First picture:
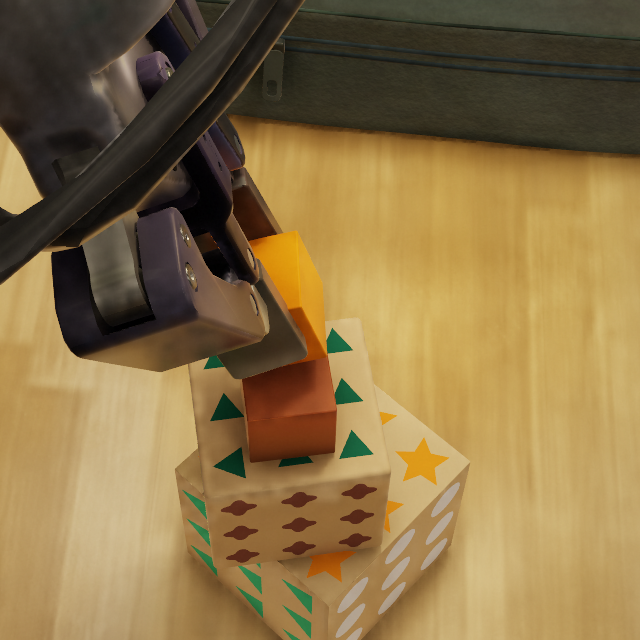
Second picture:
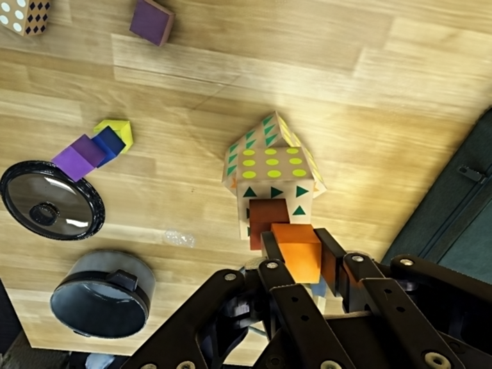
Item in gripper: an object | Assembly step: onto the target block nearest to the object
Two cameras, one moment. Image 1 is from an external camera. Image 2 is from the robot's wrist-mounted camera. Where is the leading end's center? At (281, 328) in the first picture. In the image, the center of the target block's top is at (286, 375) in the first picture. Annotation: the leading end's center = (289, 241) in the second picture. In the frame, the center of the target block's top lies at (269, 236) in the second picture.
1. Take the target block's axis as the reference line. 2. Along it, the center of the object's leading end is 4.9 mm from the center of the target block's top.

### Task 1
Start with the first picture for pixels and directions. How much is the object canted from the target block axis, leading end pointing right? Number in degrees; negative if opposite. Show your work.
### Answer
Leading end at (281, 328)
10 mm back along its center line: (270, 308)
If it were straight, that would be at (281, 309)
The difference has a component of 10.6 px left
At about 3.68 px/mm, that's 10.6 / 3.68 = 2.9 mm
Its back end leans asin(2.9 / 10) = 17° that way, so its leading end points right
=> 17
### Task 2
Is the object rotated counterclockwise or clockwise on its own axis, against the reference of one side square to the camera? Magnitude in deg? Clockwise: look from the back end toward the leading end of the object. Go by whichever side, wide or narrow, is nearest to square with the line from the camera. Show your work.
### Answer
Across its leading end, its midline runs from (238, 337) to (325, 319)
Square to the camera, that would run from (241, 350) to (321, 306)
So it's rolled about 21° clockwise
=> Clockwise, 21°
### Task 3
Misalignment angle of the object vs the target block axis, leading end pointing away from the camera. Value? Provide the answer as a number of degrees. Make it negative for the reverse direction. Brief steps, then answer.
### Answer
Leading end at (281, 328)
10 mm back along its center line: (270, 308)
If it were straight, that would be at (281, 309)
The difference has a component of 1.1 px away from the camera
At about 3.1 px/mm, that's 1.1 / 3.1 = 0.4 mm
Its back end leans asin(0.4 / 10) = 2° that way, so its leading end points toward the camera
=> -2
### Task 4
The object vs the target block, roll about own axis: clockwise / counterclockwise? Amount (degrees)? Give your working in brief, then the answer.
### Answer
Across its leading end, its midline runs from (238, 337) to (325, 319)
Matched to the target block, that would run from (238, 340) to (324, 316)
So it's rolled about 5° clockwise
=> Clockwise, 5°
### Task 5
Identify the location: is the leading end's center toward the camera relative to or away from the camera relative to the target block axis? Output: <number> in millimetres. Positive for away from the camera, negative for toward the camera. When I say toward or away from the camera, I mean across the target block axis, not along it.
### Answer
12.3
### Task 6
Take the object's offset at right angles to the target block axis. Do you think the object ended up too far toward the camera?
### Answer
No
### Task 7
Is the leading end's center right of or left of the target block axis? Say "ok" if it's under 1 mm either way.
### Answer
Left
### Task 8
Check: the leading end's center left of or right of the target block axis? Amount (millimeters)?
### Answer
Left, 1.3 mm
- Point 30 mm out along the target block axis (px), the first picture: (286, 317)
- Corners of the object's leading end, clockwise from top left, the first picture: (237, 300), (322, 282), (327, 358), (238, 375)
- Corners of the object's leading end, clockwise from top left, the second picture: (271, 223), (311, 223), (307, 259), (268, 259)
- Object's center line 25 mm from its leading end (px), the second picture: (298, 263)
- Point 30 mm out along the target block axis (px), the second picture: (273, 273)
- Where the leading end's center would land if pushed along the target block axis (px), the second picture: (288, 236)
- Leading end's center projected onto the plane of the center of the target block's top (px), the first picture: (281, 337)
